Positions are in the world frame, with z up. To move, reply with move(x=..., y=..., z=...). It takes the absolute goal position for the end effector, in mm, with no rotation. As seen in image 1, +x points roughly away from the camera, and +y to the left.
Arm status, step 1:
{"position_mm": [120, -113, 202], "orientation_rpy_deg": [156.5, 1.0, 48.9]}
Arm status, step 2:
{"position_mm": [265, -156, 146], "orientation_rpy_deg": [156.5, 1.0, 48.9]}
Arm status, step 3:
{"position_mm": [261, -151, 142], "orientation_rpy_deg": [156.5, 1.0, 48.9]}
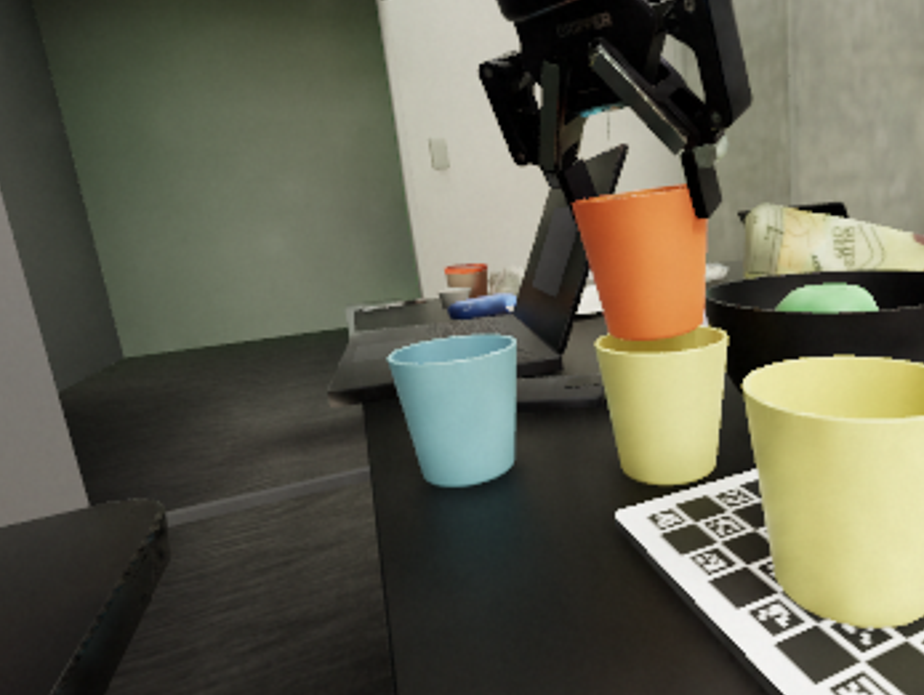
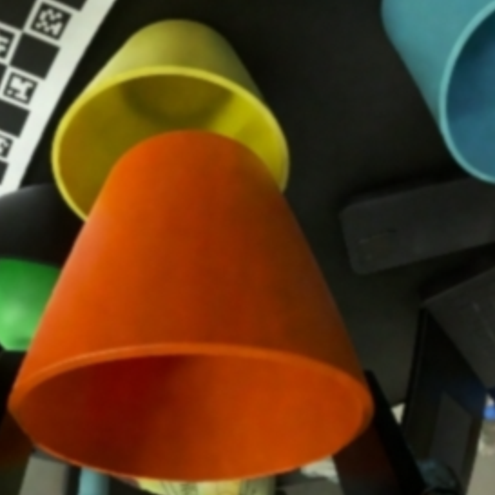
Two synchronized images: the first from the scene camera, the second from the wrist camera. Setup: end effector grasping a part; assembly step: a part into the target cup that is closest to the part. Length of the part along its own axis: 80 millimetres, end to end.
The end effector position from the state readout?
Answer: [261, -151, 142]
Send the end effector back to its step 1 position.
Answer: move(x=120, y=-113, z=202)
